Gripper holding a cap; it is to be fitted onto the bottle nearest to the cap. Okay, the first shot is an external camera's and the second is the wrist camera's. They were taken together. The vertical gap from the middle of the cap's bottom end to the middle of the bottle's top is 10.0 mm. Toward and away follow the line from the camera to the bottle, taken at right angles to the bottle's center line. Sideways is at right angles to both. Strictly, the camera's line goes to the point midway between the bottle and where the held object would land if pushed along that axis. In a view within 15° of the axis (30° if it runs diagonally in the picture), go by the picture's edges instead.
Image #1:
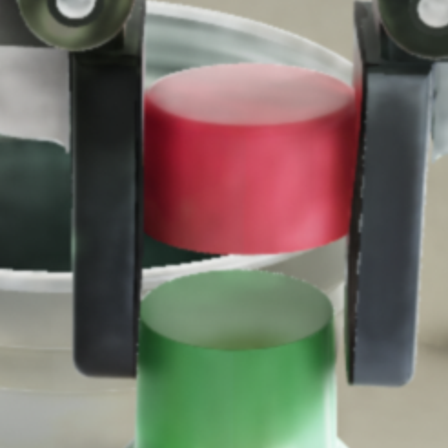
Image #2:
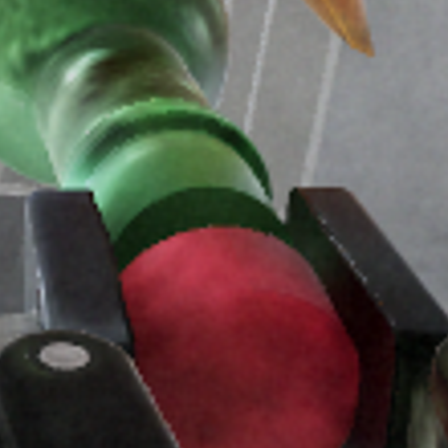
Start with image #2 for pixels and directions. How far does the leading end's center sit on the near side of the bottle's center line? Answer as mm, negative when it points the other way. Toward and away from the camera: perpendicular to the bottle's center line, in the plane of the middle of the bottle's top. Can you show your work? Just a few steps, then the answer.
Image #2: leading end at [210, 328], bottle at [201, 276]
Image #1: leading end at [246, 218], bottle at [235, 308]
Let g be the gap along the axis, d the offset away from image #2's camera, and s the offset to the right in image #2
s ≈ -1.6 mm
In image #2 it looks 5.1 mm out along the axis: 0.47 g + 0.88 d + 0.01 s = 5.1
In image #1 it looks 9.6 mm out along the axis: 0.91 g + 0.37 d - 0.19 s = 9.6
Solving: g = 10.0 mm, d = 0.5 mm
Final answer: -0.5

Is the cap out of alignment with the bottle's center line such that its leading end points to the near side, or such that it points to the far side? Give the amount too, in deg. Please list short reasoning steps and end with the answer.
If it were straight, the cap would be seen about 30° from end-on
It's seen about 34° from end-on
Its rear end leans 34 - 30 = 4° to the far side, so its leading end points to the near side
Final answer: Near side, 4 deg

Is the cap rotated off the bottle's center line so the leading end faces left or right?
Right
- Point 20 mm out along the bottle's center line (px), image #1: [235, 136]
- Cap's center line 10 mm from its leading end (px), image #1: [247, 129]
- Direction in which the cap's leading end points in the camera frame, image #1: [0.01, 0.96, 0.29]
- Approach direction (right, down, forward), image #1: [0.02, 0.93, 0.36]
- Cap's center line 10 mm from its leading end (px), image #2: [233, 383]
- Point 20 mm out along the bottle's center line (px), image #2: [247, 365]
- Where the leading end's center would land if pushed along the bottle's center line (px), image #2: [190, 286]
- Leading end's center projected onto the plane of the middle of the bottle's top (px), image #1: [246, 304]

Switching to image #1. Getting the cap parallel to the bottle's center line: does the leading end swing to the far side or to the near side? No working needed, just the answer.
Far side

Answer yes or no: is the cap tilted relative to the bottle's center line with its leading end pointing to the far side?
No
